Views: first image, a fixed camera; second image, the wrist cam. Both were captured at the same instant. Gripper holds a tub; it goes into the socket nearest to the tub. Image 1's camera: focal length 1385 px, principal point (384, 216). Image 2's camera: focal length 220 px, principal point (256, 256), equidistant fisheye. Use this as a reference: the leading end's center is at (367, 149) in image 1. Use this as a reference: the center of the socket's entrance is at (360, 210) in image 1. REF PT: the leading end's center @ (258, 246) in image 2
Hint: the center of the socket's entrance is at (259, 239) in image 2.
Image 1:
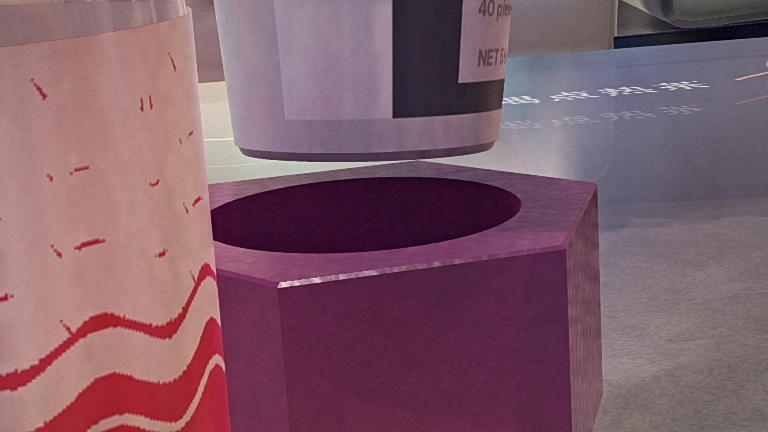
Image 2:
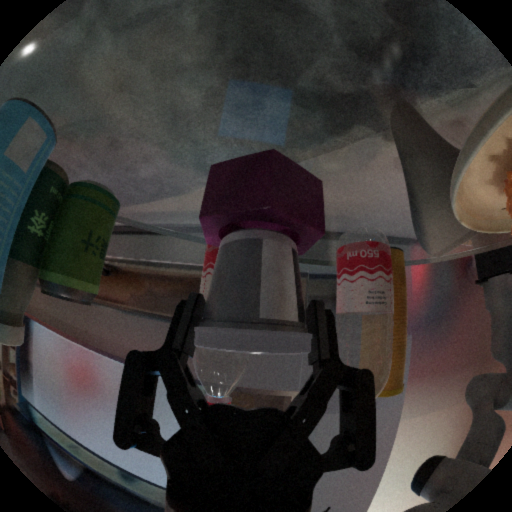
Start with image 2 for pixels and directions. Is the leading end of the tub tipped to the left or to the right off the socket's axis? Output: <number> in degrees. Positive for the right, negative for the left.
-1
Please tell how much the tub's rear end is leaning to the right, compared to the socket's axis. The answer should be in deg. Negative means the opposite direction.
+1
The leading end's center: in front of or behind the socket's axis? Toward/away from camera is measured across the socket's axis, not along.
In front
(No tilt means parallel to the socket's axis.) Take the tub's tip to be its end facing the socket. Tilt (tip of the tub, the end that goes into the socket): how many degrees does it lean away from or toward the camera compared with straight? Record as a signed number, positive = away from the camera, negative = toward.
6°
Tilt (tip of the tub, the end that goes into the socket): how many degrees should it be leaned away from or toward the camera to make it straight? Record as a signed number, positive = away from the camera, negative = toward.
-6°
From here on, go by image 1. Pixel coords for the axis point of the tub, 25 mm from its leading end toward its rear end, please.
(364, 20)
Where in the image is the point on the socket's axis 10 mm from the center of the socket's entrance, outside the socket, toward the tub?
(356, 159)
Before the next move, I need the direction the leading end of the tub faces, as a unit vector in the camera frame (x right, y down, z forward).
[0.02, 0.99, 0.14]
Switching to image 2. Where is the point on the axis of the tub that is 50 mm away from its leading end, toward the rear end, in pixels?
(254, 320)
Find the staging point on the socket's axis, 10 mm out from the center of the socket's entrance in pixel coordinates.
(258, 252)
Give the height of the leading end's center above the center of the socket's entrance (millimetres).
9.7 mm
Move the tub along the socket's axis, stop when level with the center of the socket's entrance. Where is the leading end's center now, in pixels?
(259, 233)
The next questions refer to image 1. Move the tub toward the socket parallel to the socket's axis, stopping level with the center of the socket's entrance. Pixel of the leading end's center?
(370, 197)
